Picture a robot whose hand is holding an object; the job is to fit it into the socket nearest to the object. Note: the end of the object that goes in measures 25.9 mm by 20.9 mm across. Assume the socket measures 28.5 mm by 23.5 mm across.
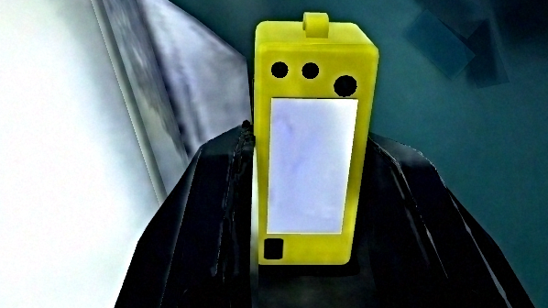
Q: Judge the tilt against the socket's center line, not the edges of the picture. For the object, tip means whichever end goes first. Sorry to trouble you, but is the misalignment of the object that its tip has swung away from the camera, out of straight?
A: No
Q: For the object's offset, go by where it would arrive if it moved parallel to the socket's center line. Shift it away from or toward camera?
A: Away
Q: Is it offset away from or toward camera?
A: Toward
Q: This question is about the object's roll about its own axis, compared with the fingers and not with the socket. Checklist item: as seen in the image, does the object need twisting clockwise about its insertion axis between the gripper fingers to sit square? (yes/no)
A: Yes
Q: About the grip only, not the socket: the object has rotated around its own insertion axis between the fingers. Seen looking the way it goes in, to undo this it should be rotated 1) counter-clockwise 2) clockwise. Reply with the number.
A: 2
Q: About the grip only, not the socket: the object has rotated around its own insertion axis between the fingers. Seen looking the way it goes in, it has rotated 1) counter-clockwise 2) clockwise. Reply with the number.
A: 1
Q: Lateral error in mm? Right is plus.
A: -1.8 mm
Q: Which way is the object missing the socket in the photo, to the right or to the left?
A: It's missing it to the left.
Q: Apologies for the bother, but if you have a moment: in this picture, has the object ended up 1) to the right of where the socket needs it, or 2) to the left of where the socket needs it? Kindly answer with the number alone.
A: 2
